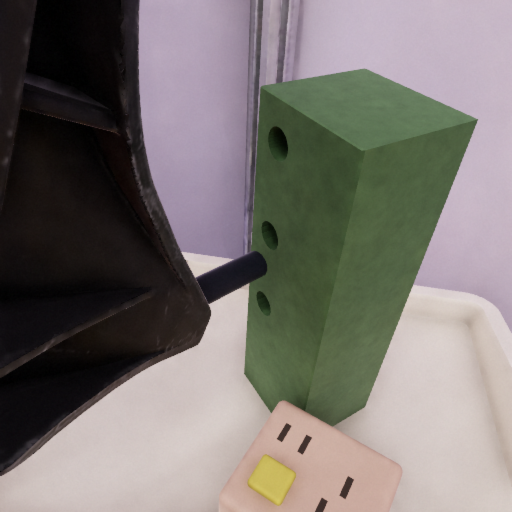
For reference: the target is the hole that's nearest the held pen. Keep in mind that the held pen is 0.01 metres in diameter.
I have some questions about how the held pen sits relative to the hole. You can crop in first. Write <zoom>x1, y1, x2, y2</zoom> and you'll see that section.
<zoom>160, 190, 330, 360</zoom>
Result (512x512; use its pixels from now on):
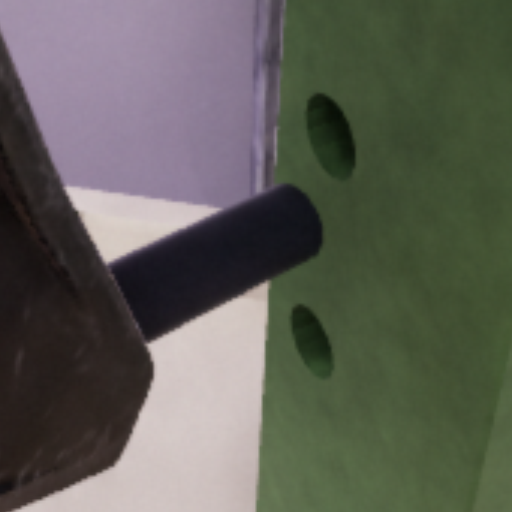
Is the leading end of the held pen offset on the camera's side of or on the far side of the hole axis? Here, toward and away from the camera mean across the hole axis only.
camera's side
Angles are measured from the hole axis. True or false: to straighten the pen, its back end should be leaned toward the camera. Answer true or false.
false
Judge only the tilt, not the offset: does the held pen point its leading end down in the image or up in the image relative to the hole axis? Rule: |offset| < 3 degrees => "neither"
up
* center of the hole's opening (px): [330, 137]
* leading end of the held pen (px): [293, 221]
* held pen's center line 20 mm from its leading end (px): [165, 285]
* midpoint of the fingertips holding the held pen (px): [100, 266]
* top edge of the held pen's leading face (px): [277, 183]
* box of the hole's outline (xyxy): [305, 93, 355, 180]
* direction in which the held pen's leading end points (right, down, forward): [0.71, -0.34, 0.62]
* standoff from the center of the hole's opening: 11 mm
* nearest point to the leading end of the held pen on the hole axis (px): [257, 161]
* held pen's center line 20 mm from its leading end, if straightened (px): [143, 277]
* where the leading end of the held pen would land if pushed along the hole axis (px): [366, 194]
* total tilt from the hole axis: 14 degrees
